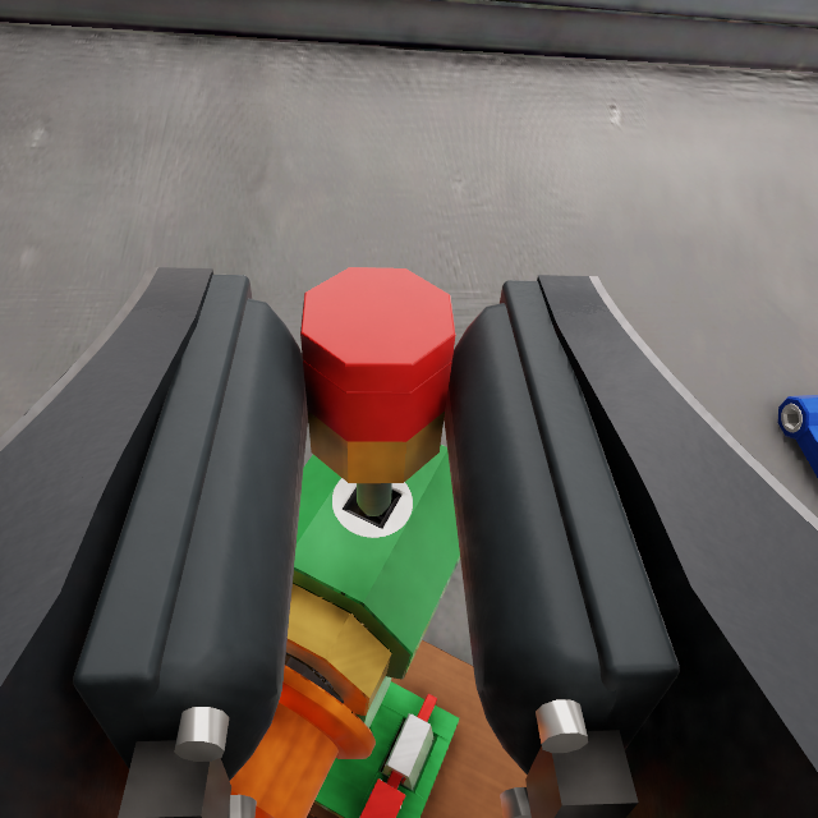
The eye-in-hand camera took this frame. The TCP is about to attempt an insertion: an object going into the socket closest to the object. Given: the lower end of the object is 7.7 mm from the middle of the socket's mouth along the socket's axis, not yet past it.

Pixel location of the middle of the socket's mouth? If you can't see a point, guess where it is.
(372, 500)

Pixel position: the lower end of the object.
(373, 506)

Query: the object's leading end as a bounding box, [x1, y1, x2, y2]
[358, 494, 389, 520]

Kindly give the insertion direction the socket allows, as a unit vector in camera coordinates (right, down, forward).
[-0.11, 0.61, 0.78]

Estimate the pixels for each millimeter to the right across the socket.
6.2

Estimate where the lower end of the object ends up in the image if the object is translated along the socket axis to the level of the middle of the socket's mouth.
(370, 531)

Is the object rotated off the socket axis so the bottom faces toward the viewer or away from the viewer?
toward

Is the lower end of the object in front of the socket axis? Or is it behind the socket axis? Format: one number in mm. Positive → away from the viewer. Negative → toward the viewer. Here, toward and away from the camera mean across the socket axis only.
-5.5

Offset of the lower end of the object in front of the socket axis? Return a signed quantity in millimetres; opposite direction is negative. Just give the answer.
5.5

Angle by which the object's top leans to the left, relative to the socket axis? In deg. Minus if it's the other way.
4
